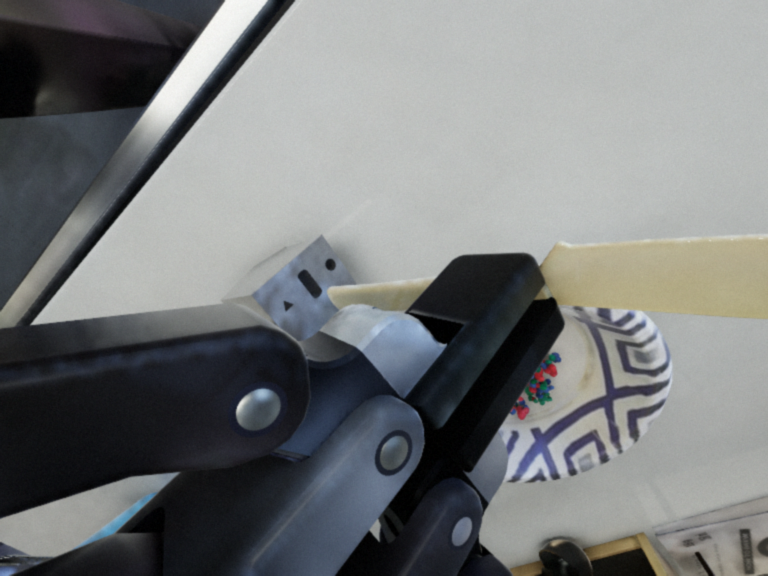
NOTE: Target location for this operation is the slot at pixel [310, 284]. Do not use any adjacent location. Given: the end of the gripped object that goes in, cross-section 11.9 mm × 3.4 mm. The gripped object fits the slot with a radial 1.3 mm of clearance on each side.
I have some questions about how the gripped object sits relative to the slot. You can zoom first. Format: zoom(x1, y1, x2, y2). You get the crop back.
zoom(250, 210, 400, 360)
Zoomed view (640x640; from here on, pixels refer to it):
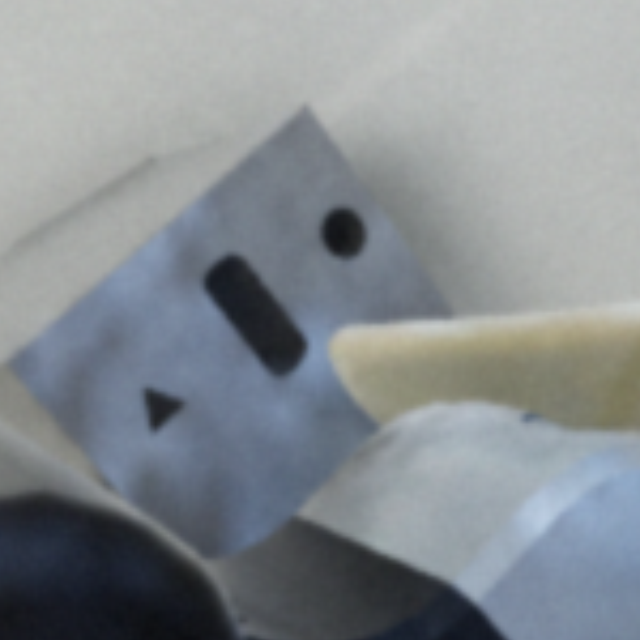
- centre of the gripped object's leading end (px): (356, 384)
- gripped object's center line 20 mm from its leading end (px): (490, 379)
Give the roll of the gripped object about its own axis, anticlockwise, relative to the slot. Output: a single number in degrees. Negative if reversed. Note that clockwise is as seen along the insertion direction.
0
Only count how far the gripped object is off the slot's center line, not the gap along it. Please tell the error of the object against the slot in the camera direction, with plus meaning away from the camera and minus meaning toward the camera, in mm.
-5.4 mm
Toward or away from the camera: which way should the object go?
Away from the camera
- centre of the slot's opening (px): (257, 315)
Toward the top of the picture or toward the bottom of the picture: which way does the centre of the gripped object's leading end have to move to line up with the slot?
up
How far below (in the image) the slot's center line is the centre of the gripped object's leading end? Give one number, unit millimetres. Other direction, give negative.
8.1
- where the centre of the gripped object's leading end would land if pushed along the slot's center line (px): (222, 397)
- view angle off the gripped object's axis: 33 deg
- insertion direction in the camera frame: [-0.67, 0.08, 0.74]
